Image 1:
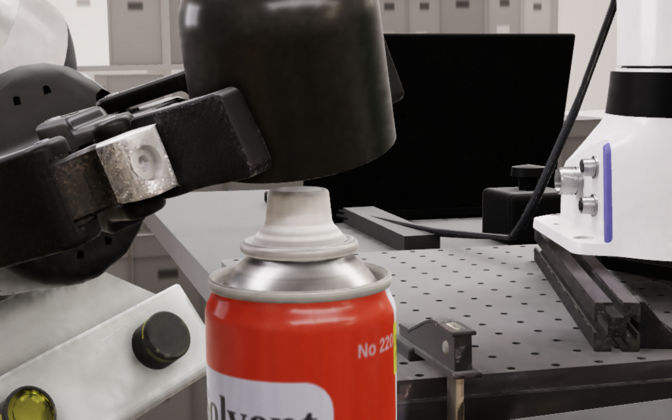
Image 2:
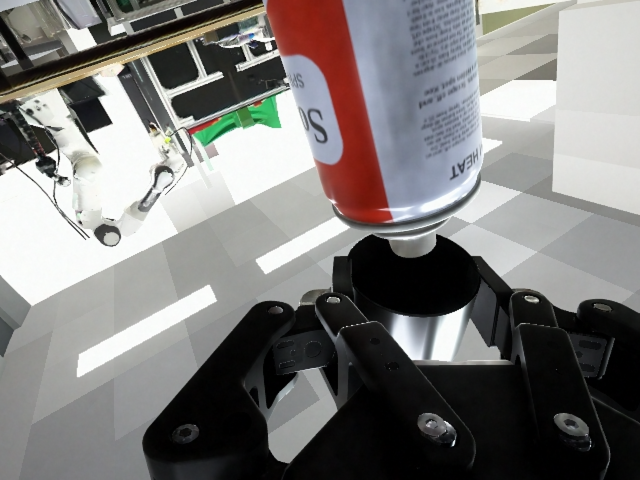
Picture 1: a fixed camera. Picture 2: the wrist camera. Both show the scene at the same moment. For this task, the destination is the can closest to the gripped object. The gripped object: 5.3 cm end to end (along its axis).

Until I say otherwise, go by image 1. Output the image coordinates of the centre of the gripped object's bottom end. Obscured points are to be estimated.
(298, 147)
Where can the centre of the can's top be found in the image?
(298, 189)
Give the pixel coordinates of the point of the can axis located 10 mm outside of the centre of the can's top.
(297, 152)
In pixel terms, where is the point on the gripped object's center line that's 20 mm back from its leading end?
(287, 75)
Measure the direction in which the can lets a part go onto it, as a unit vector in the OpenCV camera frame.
[0.02, 0.99, 0.13]
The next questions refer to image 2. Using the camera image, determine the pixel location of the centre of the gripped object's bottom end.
(411, 266)
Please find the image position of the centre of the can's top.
(413, 245)
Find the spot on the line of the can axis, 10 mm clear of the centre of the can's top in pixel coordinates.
(417, 265)
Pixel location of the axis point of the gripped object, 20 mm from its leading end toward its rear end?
(406, 300)
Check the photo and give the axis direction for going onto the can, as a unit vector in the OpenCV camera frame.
[-0.29, -0.81, -0.52]
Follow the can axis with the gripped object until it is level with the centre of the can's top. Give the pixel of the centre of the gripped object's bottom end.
(406, 243)
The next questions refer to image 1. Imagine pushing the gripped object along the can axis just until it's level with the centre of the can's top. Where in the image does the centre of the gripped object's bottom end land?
(298, 190)
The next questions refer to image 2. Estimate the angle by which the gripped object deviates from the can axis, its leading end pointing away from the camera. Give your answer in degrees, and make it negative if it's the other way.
-3.3
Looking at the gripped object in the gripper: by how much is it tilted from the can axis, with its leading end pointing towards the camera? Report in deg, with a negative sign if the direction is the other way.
3.3
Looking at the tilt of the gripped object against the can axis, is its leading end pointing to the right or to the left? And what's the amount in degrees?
14.9° right
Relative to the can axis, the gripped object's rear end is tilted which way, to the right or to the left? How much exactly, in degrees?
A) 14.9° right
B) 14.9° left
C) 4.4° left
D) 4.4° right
B
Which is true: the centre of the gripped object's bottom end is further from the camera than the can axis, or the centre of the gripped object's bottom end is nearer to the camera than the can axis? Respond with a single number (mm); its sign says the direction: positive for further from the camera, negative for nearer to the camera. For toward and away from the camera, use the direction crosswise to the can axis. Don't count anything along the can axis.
2
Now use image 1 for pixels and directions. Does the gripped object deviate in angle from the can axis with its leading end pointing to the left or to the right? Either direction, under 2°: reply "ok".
Right
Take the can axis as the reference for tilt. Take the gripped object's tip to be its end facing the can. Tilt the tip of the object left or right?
Left
